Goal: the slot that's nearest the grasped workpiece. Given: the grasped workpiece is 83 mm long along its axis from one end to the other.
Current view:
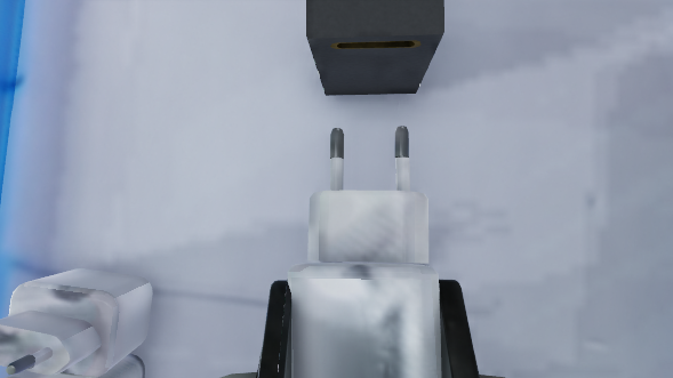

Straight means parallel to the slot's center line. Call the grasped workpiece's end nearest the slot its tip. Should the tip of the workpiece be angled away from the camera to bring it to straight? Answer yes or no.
no
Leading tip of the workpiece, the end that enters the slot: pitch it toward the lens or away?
Toward the lens
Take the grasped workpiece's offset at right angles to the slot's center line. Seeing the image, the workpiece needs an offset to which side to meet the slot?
The right
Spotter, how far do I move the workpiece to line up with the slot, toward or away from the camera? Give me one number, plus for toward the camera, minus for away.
-10.0 mm
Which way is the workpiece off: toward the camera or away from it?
Toward the camera, 10.0 mm.
